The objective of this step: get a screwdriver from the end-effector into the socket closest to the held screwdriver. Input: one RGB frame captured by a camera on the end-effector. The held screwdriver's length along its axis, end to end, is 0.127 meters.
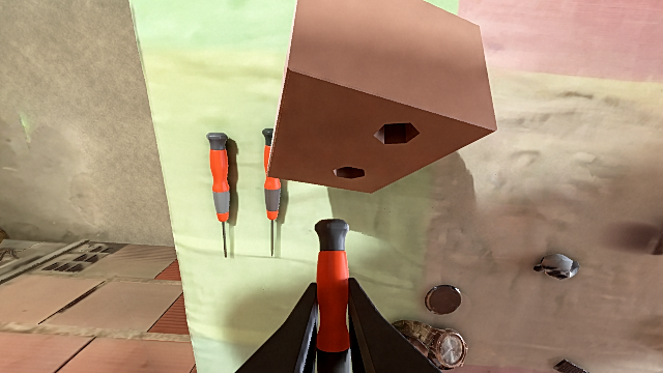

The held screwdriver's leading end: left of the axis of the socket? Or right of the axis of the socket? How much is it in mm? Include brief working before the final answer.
Leading end at [331, 219], socket at [349, 173]
Gap along the axis ≈ 28.8 mm
Pushed straight in, it lands at [335, 165]
Its miss has a component of 14.3 px left
Scale that way ≈ 1.83 px/mm
Offset = 14.3 / 1.83 = 7.8 mm
Answer: left, 7.8 mm
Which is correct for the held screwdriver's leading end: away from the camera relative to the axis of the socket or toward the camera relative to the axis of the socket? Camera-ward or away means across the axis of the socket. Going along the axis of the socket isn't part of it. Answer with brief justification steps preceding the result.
Leading end at [331, 219], socket at [349, 173]
Gap along the axis ≈ 28.8 mm
Pushed straight in, it lands at [335, 165]
Its miss has a component of 7.0 px toward the camera
Scale that way ≈ 0.68 px/mm
Offset = 7.0 / 0.68 = 10.3 mm
Answer: toward
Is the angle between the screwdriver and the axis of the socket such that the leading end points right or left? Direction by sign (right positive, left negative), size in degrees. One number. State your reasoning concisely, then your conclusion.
Leading end at [331, 219]
50 mm back along its center line: [333, 337]
If it were straight, that would be at [324, 337]
The difference has a component of 8.7 px right
At about 2.35 px/mm, that's 8.7 / 2.35 = 3.7 mm
Its back end leans asin(3.7 / 50) = 4° that way, so its leading end points left
Answer: -4
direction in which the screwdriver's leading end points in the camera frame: [-0.01, -0.96, 0.29]
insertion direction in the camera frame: [0.06, -0.95, 0.30]
